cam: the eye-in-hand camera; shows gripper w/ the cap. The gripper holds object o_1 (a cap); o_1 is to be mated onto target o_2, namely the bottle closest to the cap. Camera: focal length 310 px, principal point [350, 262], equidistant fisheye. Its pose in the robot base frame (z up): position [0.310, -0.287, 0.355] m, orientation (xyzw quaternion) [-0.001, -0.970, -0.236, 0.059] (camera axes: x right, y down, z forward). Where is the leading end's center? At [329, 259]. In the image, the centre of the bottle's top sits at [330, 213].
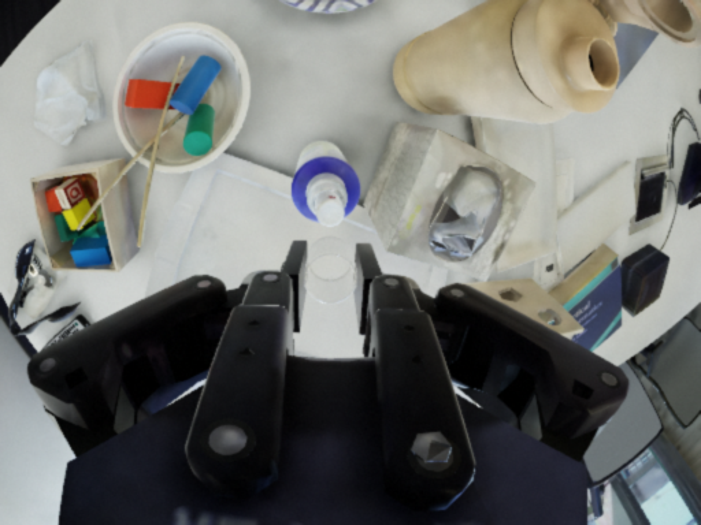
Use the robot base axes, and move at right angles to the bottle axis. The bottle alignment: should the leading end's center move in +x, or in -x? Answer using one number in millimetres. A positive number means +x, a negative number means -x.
-1.9

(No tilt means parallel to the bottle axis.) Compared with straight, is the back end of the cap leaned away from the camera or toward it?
Toward the camera

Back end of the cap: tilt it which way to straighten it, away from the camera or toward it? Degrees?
Away from the camera, 15°

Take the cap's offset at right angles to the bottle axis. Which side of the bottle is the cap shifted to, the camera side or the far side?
The far side, 13.7 mm.

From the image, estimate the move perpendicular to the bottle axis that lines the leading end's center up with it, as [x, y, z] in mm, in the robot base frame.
[-1.9, -14.1, 0.0]

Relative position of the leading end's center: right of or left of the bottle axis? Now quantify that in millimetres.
3.8 mm left

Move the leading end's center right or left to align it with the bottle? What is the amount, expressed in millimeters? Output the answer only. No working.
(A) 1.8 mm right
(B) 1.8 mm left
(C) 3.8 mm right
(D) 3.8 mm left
C

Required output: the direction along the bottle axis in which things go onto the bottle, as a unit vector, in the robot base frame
[0.00, 0.00, -1.00]

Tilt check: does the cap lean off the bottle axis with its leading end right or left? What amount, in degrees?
1° right
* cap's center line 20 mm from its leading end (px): [330, 268]
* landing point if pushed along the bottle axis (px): [327, 237]
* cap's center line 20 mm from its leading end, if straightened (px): [332, 279]
